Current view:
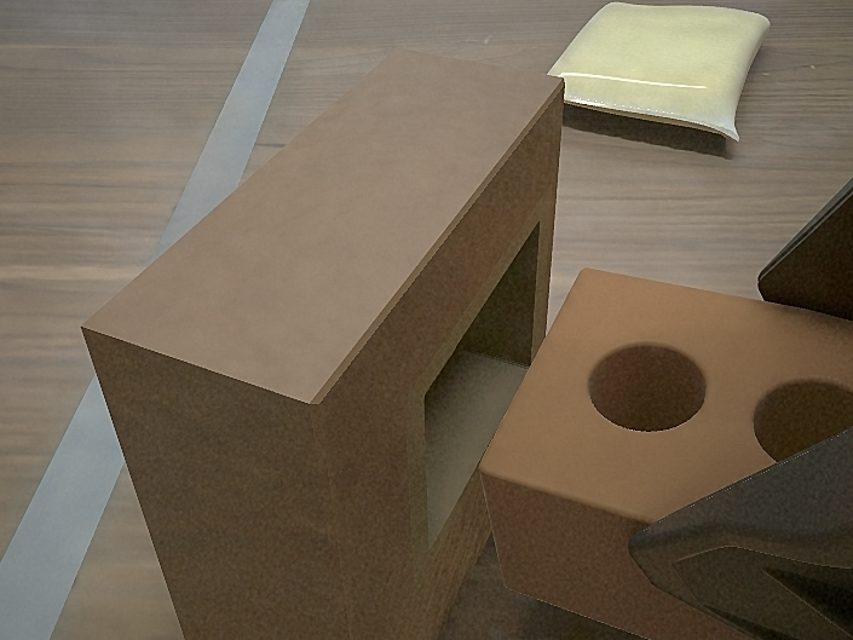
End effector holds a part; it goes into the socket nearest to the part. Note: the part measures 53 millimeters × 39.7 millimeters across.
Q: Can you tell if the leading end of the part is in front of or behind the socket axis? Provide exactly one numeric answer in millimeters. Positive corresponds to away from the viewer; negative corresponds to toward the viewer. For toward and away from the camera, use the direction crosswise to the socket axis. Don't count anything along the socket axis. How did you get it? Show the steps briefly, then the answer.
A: Leading end at [542, 424], socket at [486, 380]
Gap along the axis ≈ 10.9 mm
Pushed straight in, it lands at [491, 408]
Its miss has a component of 13.0 px away from the viewer
Scale that way ≈ 1.29 px/mm
Offset = 13.0 / 1.29 = 10.1 mm
Answer: +10.1

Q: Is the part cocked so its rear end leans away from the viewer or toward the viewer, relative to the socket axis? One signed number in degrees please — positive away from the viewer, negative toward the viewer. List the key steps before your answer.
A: If it were straight, the part would be seen about 79° from end-on
It's seen about 73° from end-on
Its rear end leans 79 - 73 = 6° toward the viewer, so its leading end points away from the viewer
Answer: -6

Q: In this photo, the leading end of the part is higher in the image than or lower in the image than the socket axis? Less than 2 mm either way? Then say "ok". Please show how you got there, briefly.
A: Leading end at [542, 424], socket at [486, 380]
Gap along the axis ≈ 10.9 mm
Pushed straight in, it lands at [491, 408]
Its miss has a component of 25.2 px toward the bottom of the picture
Scale that way ≈ 5.05 px/mm
Offset = 25.2 / 5.05 = 5.0 mm
Answer: Lower

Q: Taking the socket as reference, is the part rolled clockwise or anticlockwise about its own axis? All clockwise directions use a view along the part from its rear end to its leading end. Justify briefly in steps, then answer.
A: Across its leading end, its midline runs from [489, 532] to [586, 332]
Matched to the socket, that would run from [487, 521] to [587, 343]
So it's rolled about 7° anticlockwise
Answer: Anticlockwise

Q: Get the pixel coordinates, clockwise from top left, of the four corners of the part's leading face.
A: [581, 264], [591, 391], [501, 588], [474, 468]

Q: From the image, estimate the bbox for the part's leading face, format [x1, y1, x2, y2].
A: [474, 264, 591, 588]

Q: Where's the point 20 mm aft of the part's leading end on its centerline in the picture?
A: [640, 450]

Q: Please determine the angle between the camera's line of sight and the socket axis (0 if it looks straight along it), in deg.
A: 75

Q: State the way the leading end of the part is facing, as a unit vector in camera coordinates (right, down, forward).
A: [-0.88, -0.20, 0.44]
